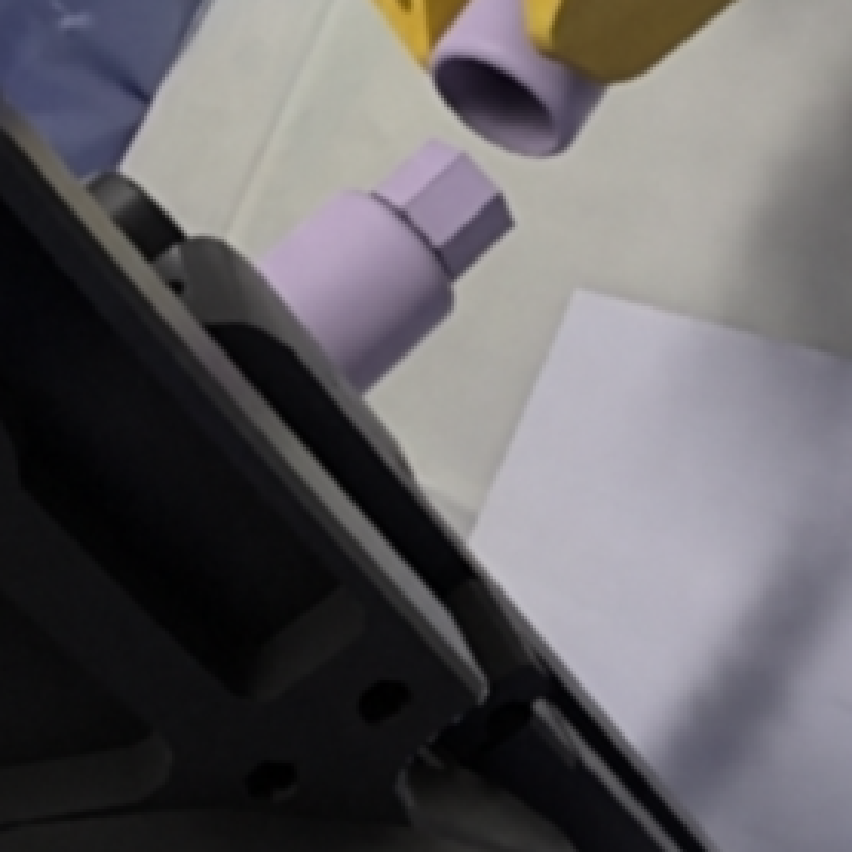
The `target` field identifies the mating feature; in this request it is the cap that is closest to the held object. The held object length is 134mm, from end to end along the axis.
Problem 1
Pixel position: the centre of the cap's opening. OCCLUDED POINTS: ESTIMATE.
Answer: x=496, y=107
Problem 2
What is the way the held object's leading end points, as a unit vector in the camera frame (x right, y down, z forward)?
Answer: [0.72, -0.67, 0.18]
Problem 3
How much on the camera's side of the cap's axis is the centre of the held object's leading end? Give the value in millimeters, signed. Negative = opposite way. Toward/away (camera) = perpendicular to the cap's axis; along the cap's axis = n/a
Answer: -8.8
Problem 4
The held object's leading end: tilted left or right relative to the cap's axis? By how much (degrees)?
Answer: right, 12°
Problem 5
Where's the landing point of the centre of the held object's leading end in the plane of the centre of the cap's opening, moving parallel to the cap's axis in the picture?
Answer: x=497, y=145
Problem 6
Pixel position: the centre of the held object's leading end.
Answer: x=468, y=187
